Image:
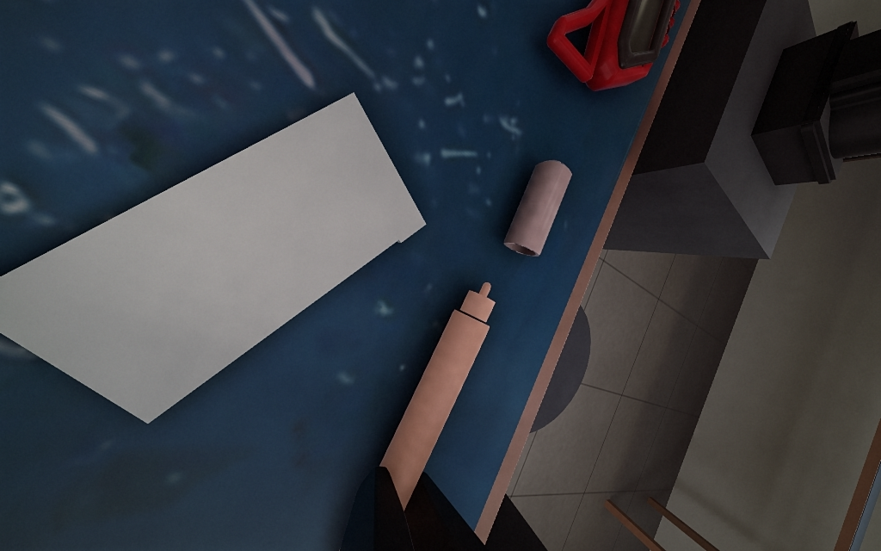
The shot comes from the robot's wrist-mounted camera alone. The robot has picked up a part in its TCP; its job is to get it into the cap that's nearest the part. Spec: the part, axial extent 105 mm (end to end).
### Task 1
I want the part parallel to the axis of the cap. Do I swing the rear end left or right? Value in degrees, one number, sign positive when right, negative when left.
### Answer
3
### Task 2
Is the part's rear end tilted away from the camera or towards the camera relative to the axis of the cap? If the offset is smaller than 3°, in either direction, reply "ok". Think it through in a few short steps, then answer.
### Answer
If it were straight, the part would be seen about 86° from end-on
It's seen about 82° from end-on
Its rear end leans 86 - 82 = 4° towards the camera, so its leading end points away from the camera
Answer: Towards
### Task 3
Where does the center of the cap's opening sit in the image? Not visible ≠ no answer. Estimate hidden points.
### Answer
(521, 249)
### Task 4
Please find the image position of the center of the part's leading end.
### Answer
(488, 282)
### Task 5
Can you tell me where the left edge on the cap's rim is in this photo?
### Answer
(506, 244)
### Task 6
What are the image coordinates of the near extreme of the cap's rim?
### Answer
(522, 246)
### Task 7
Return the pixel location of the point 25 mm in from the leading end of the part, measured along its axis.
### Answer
(454, 355)
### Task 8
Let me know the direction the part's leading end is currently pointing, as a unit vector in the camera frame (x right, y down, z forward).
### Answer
[0.44, -0.89, 0.09]
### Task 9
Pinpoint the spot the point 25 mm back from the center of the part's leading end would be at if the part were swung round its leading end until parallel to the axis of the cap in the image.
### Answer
(458, 356)
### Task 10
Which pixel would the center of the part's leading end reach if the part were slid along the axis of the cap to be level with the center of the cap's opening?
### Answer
(505, 240)
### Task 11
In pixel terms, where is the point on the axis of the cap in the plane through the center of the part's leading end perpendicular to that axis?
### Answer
(504, 290)
